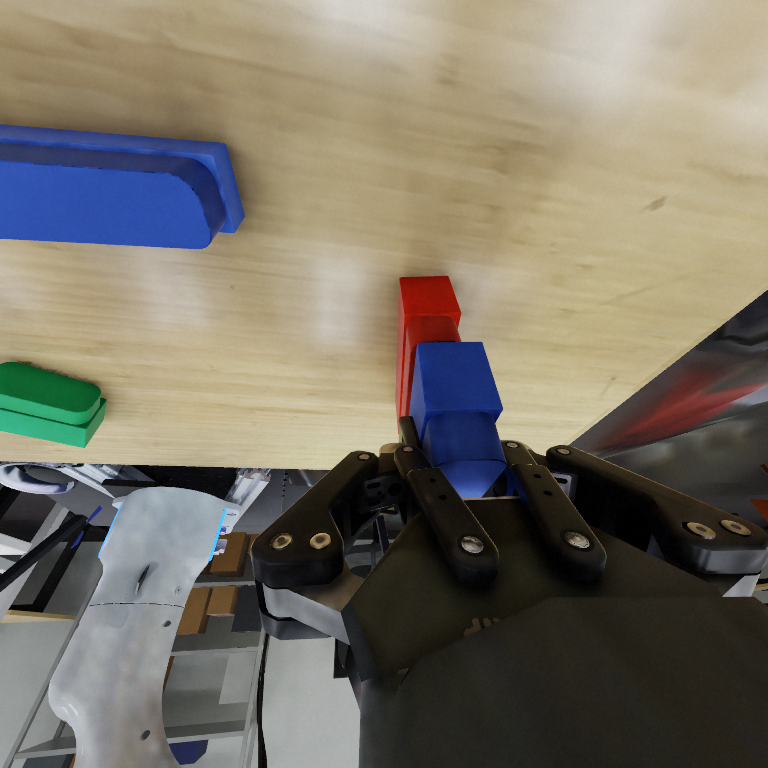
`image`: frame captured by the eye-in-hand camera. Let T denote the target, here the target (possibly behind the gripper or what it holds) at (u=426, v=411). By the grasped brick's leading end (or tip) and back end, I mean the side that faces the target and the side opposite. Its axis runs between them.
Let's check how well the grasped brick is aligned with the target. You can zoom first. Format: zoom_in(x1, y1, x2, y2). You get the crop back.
zoom_in(340, 280, 560, 500)
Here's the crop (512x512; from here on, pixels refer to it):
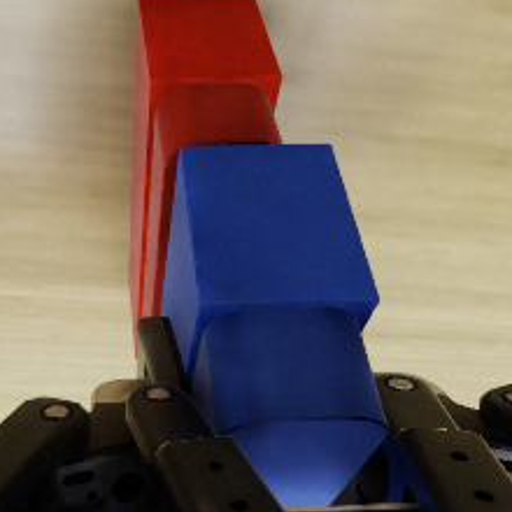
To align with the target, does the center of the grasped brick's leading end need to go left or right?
left
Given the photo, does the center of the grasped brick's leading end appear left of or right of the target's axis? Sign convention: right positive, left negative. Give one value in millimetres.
4
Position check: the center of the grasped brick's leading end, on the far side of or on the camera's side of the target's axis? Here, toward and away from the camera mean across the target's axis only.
camera's side
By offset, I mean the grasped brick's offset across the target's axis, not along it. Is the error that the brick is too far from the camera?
No
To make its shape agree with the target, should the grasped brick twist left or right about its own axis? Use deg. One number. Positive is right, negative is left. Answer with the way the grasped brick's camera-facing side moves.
0
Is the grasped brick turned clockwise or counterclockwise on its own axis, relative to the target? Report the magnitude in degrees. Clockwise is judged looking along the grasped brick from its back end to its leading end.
0 deg
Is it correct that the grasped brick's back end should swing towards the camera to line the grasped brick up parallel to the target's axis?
yes
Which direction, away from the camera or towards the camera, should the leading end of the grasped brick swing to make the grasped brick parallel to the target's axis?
away
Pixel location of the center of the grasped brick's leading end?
(217, 309)
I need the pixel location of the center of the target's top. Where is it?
(201, 306)
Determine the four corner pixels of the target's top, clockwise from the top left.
(164, 143), (297, 138), (224, 405), (143, 409)
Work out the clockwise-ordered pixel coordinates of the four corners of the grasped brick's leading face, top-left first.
(179, 145), (333, 142), (238, 405), (149, 406)
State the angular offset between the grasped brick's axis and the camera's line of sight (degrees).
59 deg
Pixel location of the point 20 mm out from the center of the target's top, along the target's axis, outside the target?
(212, 368)
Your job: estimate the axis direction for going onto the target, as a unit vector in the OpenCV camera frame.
[-0.04, -0.76, 0.64]
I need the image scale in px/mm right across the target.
3.6
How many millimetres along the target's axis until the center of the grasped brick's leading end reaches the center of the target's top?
4 mm
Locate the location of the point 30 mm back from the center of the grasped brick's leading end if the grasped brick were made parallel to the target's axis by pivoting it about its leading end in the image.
(235, 409)
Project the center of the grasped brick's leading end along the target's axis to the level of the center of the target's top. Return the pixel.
(215, 298)
